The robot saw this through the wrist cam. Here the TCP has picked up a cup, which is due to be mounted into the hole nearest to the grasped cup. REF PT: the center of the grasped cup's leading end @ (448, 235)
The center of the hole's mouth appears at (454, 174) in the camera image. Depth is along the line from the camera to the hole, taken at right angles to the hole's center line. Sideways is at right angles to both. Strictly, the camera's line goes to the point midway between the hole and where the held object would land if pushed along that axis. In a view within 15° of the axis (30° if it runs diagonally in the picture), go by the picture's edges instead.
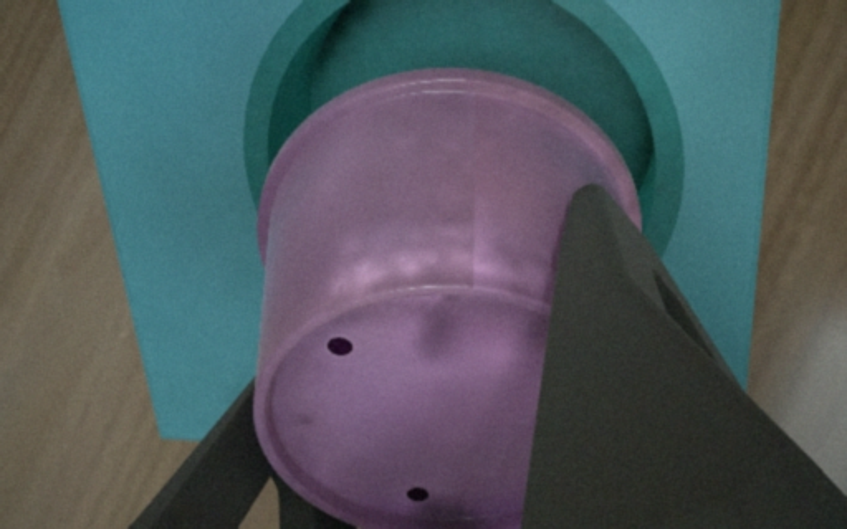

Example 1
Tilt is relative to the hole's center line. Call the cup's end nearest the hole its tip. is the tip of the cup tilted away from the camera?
no
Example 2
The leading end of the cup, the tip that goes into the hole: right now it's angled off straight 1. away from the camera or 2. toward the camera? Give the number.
2
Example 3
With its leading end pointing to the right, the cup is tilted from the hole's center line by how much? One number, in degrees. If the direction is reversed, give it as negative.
-13
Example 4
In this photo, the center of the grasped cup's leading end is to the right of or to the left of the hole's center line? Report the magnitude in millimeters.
Right, 3.1 mm
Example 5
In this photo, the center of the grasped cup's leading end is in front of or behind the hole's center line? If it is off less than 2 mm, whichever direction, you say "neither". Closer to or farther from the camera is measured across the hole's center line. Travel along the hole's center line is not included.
Behind
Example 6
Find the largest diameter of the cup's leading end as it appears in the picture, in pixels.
379 px
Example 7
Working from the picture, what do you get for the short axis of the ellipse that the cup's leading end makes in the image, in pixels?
299 px
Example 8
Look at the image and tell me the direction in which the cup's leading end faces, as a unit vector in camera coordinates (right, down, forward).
[0.03, -0.64, 0.77]
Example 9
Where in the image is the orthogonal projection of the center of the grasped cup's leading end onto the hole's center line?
(443, 199)
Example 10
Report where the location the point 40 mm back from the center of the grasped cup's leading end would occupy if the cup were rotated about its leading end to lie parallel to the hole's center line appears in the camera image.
(390, 372)
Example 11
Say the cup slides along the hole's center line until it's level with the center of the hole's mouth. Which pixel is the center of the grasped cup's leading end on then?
(459, 208)
